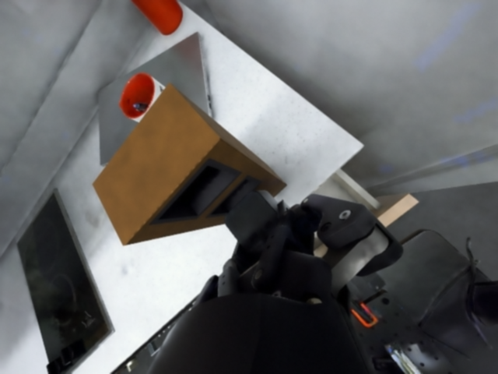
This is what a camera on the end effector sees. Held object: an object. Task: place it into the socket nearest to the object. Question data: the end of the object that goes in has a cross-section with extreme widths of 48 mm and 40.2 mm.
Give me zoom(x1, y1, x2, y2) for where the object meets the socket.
zoom(190, 150, 300, 260)
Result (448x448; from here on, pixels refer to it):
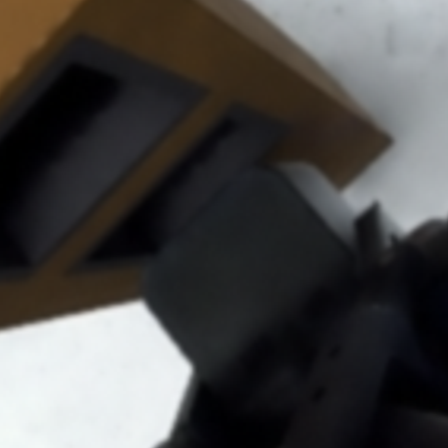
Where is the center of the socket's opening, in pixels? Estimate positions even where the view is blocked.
x=189, y=194
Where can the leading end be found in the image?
x=220, y=210
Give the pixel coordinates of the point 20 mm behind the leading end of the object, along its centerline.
x=268, y=268
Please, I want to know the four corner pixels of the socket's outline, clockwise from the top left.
x=225, y=117, x=279, y=137, x=161, y=254, x=83, y=261
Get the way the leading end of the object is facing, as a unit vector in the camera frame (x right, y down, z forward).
[-0.64, -0.74, 0.23]
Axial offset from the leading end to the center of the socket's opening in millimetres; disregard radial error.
6.5 mm
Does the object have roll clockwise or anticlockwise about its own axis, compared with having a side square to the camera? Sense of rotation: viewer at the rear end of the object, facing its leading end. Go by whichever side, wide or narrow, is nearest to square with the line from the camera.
anticlockwise
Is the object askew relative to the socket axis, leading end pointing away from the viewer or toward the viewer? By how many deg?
4° toward
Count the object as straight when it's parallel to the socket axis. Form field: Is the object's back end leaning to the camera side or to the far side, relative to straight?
The back end leans 4° to the far side.
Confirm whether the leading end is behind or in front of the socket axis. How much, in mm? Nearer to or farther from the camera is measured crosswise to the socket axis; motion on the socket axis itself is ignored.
Can't tell exactly from this view: probably between 5.0 mm behind and 16.0 mm behind. A closer look or another angle would help.
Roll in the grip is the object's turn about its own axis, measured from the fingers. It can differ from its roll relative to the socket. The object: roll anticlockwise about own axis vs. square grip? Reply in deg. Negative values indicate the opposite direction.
0
